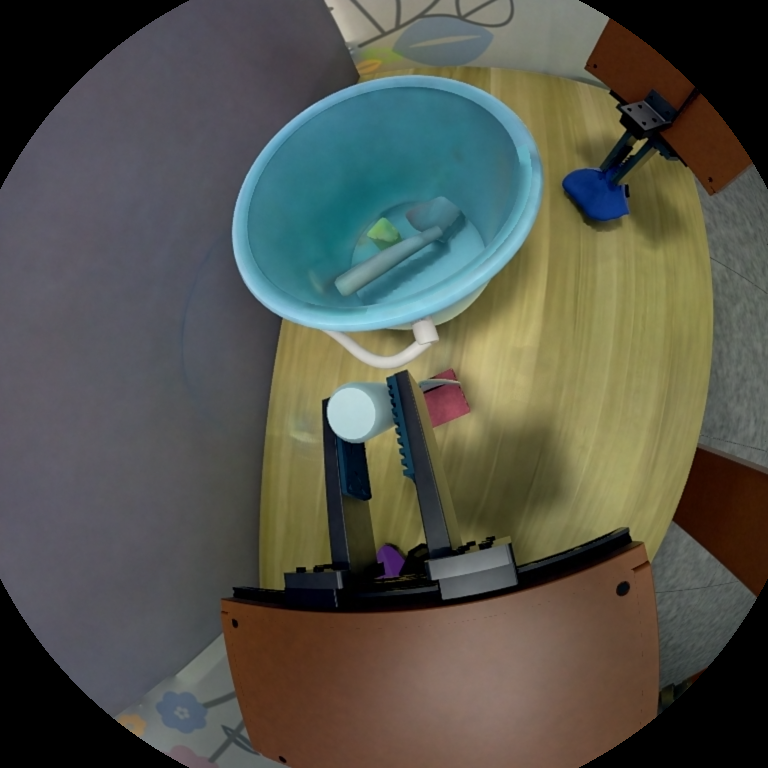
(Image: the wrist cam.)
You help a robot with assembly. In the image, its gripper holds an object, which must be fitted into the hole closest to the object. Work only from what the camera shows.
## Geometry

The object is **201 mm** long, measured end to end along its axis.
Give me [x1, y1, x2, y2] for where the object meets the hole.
[380, 340, 480, 440]
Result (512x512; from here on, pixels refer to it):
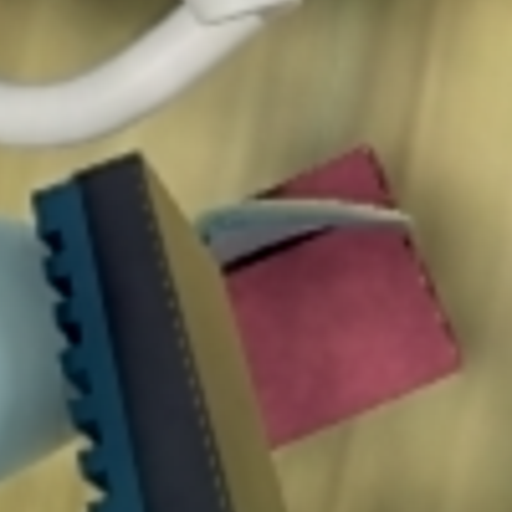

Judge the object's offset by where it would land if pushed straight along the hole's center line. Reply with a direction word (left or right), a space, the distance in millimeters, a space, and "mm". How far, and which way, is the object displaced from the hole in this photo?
right 2 mm

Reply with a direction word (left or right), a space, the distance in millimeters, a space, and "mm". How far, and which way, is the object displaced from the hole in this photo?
right 2 mm

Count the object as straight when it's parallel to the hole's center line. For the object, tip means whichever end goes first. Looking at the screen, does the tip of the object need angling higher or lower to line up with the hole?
Higher

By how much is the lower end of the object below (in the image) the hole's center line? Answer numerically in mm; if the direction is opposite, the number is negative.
-1

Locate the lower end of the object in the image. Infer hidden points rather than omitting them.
(237, 253)

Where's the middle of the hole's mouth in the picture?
(229, 256)

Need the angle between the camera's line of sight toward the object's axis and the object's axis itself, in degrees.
8

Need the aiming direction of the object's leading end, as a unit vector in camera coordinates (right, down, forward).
[0.28, 0.00, 0.96]

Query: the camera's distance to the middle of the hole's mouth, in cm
29.9 cm

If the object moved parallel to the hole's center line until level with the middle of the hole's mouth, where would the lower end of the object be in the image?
(237, 253)
